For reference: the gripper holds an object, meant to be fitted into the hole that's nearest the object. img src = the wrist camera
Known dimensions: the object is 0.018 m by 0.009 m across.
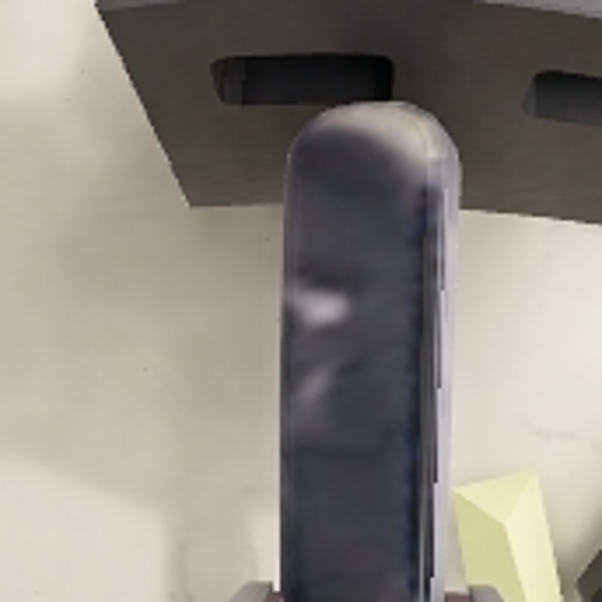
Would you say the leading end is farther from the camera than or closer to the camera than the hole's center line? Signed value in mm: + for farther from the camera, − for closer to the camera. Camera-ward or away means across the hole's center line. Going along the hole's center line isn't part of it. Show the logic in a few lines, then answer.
Leading end at (376, 111), hole at (303, 80)
Gap along the axis ≈ 3.0 mm
Pushed straight in, it lands at (377, 91)
Its miss has a component of 8.0 px farther from the camera
Scale that way ≈ 4.79 px/mm
Offset = 8.0 / 4.79 = 1.7 mm
So: 1.7
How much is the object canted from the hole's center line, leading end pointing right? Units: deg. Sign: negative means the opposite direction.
-1
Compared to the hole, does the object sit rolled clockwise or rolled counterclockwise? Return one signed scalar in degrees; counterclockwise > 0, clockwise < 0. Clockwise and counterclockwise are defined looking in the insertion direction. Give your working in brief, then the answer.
Across its leading end, its midline runs from (322, 116) to (431, 108)
Matched to the hole, that would run from (319, 111) to (432, 113)
So it's rolled about 17° counterclockwise
So: 17
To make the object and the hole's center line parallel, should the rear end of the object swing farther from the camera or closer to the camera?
Closer
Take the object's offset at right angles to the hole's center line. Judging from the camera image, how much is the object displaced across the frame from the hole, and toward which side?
8.1 mm toward the right
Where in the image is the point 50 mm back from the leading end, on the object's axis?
(363, 539)
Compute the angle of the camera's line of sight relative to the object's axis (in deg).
68 deg
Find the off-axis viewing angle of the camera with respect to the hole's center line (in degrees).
54 deg
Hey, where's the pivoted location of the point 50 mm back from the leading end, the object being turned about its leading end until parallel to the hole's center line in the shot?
(357, 544)
